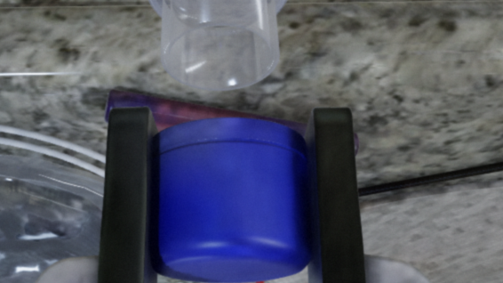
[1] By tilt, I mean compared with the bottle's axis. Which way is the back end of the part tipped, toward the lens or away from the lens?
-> Away from the lens

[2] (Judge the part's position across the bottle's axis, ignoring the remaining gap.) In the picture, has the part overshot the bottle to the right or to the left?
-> It has overshot to the right.

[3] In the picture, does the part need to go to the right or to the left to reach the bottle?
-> It needs to go to the left.

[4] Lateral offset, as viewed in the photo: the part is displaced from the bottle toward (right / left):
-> Right
